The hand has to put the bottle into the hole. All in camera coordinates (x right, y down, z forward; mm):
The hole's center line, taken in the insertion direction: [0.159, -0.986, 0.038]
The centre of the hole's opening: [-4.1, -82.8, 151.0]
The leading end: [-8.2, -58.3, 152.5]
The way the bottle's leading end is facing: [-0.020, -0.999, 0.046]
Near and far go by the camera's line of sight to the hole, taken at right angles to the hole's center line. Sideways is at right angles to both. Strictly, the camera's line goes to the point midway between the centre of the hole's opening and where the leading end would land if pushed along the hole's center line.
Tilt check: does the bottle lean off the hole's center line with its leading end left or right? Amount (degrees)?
Left, 10 deg

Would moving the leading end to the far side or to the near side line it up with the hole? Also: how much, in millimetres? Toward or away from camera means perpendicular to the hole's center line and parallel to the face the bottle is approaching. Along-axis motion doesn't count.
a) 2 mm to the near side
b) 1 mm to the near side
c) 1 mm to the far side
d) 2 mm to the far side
a

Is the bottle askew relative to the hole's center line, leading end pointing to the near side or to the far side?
Far side
